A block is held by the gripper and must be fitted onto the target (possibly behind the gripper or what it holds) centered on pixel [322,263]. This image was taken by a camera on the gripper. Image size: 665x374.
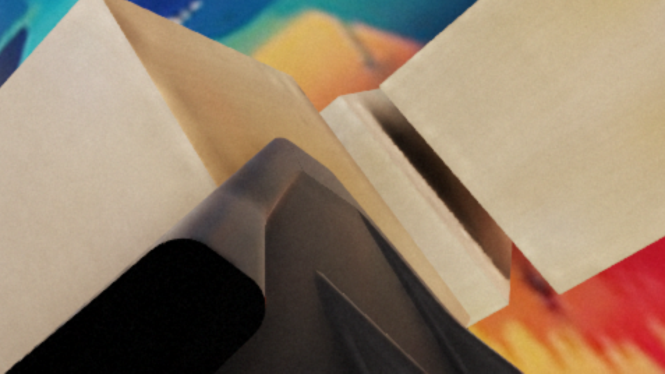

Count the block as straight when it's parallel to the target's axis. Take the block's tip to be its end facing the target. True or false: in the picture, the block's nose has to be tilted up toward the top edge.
True

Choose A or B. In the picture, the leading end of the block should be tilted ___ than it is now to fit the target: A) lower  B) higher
B

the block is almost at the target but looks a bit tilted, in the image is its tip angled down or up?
its tip is angled down.

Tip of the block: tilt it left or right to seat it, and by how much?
Left by 2°

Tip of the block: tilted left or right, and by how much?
Right by 2°

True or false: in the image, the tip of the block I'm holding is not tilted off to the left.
True

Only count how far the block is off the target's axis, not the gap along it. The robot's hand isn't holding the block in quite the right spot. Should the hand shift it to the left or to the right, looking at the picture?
It should shift it to the right.

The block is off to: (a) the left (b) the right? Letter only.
a

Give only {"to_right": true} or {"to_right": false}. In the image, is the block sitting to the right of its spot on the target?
{"to_right": false}

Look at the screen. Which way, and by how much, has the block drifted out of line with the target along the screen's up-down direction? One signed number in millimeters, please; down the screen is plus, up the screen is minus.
-6.4 mm
